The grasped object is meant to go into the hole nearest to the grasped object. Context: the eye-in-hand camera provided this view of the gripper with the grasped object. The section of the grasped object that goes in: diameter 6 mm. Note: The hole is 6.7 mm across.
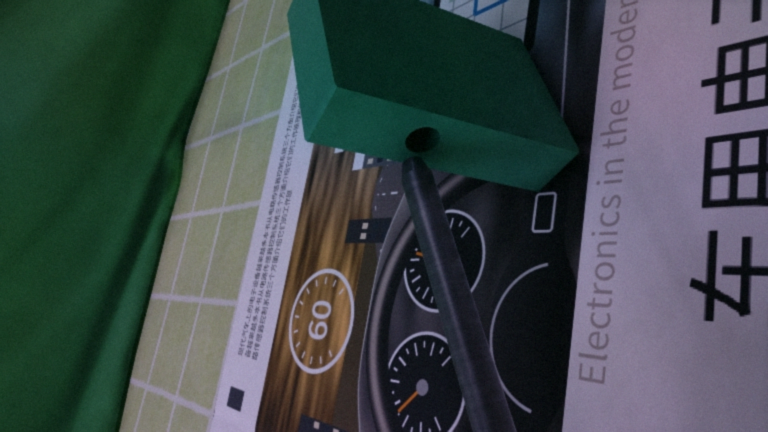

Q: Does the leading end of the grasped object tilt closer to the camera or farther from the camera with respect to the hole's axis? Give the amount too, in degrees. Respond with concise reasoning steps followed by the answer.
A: If it were straight, the grasped object would be seen about 50° from end-on
It's seen about 55° from end-on
Its tail end leans 55 - 50 = 5° farther from the camera, so its leading end points closer to the camera
=> 5° closer
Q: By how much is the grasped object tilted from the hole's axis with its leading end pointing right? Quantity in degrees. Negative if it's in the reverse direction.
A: -1
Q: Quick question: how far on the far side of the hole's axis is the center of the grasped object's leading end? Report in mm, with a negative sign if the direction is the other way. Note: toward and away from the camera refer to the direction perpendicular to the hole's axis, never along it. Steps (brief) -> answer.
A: Leading end at (412, 163), hole at (422, 140)
Gap along the axis ≈ 2.5 mm
Pushed straight in, it lands at (409, 153)
Its miss has a component of 8.6 px farther from the camera
Scale that way ≈ 3.48 px/mm
Offset = 8.6 / 3.48 = 2.5 mm
=> +2.5
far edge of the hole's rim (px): (425, 151)
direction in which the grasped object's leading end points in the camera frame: [-0.21, -0.83, 0.51]
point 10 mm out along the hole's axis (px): (435, 180)
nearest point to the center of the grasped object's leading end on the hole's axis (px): (425, 150)
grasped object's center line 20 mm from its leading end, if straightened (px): (437, 251)
